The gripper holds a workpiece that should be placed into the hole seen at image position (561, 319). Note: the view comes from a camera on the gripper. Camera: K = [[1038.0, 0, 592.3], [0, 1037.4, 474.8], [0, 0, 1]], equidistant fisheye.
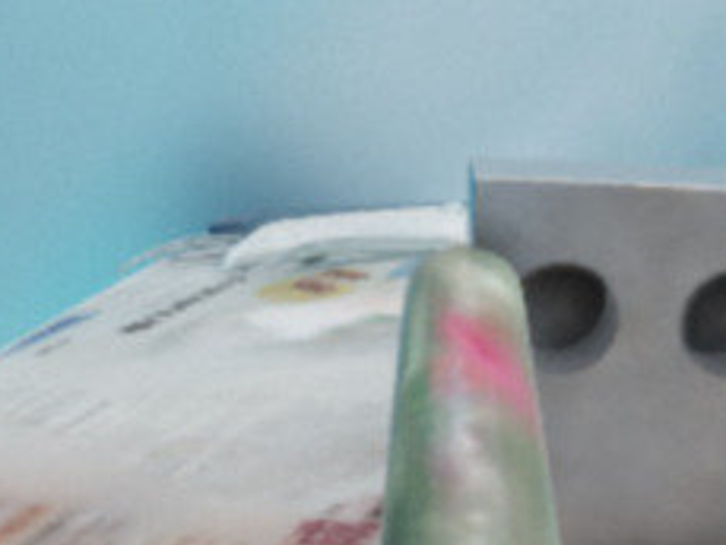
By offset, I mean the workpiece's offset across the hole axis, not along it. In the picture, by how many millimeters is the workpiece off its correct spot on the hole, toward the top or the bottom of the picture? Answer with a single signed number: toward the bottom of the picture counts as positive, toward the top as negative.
-8.5 mm

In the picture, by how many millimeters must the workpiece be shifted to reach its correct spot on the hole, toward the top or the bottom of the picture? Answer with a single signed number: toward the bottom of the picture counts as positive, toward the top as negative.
+8.5 mm

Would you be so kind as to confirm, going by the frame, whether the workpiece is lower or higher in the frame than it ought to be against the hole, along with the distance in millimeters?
Higher, 8.5 mm

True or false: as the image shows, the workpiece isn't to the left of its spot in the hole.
False

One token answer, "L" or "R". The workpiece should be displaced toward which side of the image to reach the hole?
R

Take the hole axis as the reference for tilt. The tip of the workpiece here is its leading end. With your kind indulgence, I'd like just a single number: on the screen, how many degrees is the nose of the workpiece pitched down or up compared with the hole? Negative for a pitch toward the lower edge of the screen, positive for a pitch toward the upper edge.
+9°
